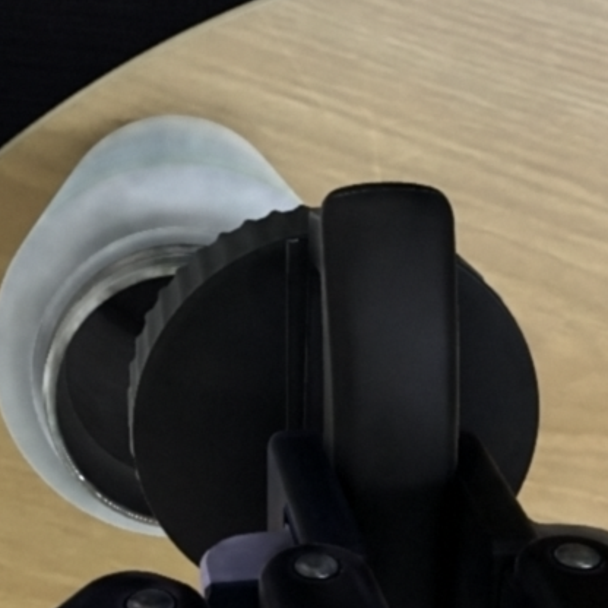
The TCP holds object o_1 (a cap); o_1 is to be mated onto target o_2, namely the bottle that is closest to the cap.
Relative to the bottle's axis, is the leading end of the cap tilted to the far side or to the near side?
Near side

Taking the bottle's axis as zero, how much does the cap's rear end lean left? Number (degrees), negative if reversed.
-1

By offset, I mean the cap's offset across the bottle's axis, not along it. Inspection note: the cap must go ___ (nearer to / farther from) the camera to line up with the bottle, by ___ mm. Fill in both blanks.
Farther from, 4.8 mm
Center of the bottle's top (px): (182,402)
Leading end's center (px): (317,390)
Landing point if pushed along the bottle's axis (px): (300,352)
